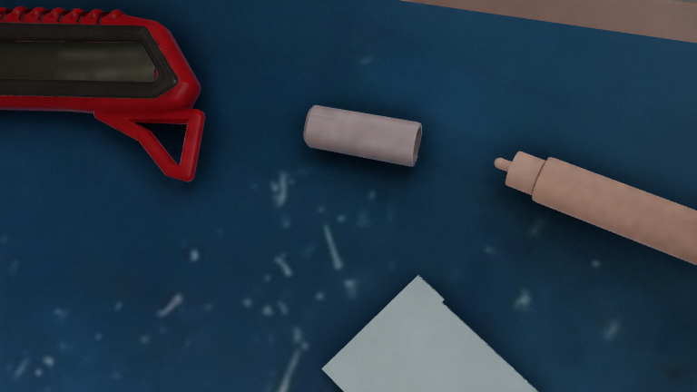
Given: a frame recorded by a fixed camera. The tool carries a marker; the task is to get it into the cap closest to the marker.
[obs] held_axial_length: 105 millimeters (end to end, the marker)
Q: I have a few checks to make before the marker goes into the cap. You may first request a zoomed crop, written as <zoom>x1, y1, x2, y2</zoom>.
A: <zoom>370, 40, 650, 320</zoom>
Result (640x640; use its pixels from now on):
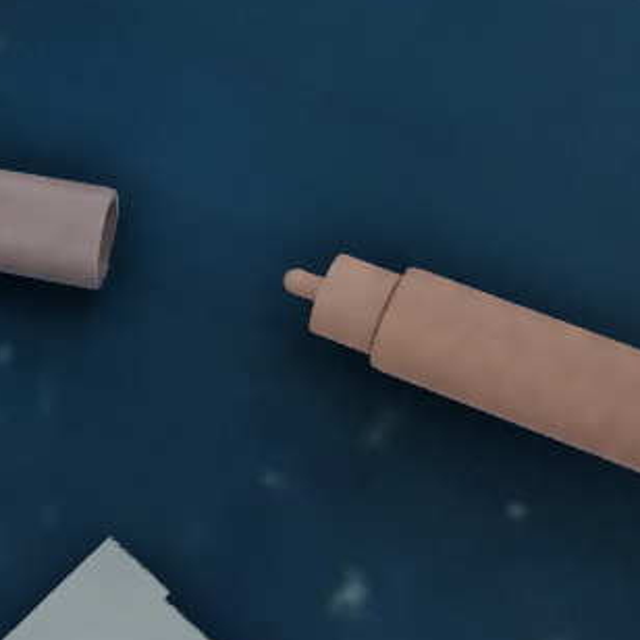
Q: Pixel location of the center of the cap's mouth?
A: (106, 239)
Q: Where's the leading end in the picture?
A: (284, 276)
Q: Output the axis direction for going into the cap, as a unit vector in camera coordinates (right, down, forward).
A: [-0.96, -0.19, 0.21]
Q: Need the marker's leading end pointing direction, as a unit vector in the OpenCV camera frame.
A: [-0.85, -0.37, 0.37]
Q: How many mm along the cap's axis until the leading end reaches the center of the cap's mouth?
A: 20.1 mm
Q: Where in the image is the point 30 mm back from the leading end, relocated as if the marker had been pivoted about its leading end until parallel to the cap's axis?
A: (573, 328)
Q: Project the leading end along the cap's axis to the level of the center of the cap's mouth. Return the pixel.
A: (103, 244)
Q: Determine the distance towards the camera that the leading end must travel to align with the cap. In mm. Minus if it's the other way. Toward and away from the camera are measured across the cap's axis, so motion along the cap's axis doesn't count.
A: -2.0
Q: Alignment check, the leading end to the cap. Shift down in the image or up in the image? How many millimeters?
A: Up, 0.6 mm
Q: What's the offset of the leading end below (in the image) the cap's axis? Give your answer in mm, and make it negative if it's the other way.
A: 0.6
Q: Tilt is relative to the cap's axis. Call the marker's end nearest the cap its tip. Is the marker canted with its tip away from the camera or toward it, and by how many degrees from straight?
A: Tip away from the camera, 11°
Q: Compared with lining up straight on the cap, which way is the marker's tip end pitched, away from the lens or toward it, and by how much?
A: Away from the lens, 11°
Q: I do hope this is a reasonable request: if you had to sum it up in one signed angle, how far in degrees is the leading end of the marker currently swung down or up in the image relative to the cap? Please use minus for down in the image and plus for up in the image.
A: +11°
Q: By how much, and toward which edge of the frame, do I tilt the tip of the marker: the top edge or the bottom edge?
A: 11° toward the bottom edge
